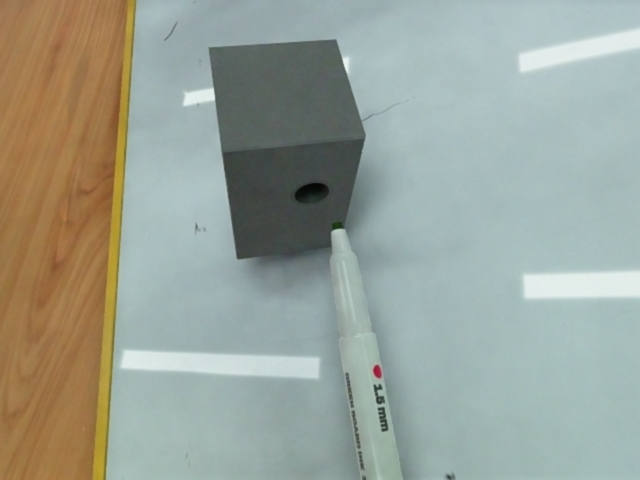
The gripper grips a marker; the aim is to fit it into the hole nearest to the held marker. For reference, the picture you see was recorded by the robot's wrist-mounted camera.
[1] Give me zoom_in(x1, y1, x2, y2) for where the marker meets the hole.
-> zoom_in(220, 110, 460, 350)
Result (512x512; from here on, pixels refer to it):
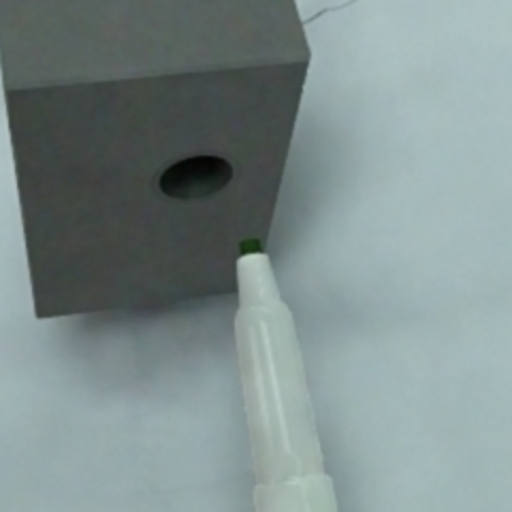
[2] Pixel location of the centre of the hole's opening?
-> [196, 178]
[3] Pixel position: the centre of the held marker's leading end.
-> [249, 242]
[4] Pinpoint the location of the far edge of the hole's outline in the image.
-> [201, 197]
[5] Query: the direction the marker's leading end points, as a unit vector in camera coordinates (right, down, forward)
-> [-0.15, -0.92, 0.35]
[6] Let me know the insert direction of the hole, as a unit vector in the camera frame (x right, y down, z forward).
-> [-0.19, -0.86, 0.47]
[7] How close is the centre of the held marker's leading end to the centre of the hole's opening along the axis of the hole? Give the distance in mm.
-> 13.5 mm
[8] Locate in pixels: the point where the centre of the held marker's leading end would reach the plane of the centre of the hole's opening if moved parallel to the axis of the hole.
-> [229, 161]
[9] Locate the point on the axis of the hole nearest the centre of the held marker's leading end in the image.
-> [214, 259]
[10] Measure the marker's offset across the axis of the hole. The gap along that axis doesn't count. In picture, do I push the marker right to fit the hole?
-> No
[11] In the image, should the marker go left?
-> Yes
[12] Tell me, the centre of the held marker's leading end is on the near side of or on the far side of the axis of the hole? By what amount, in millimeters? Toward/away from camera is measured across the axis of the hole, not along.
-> near side, 2.1 mm
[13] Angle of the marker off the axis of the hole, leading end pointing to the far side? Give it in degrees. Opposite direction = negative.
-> -7
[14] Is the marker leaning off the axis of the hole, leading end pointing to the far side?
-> no
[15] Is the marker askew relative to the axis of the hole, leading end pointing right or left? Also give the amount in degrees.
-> right, 3 degrees
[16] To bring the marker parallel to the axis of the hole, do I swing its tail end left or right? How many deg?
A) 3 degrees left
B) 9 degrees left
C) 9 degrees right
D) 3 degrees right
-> D
